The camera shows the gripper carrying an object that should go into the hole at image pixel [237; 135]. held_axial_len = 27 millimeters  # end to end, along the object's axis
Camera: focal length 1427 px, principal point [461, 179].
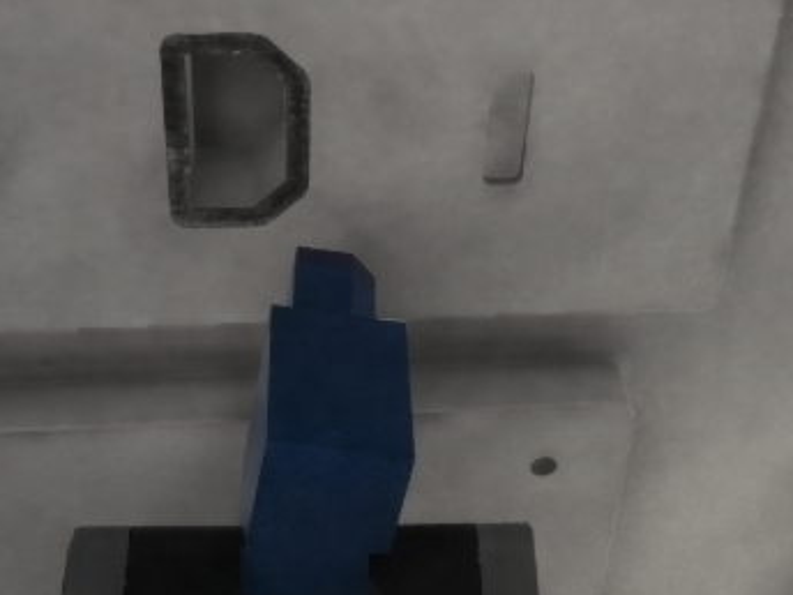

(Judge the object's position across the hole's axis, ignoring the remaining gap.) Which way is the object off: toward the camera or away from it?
Away from the camera, 13.6 mm.
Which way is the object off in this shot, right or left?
It's off to the right.
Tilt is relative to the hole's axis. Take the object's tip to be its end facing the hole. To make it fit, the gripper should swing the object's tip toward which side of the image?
Left
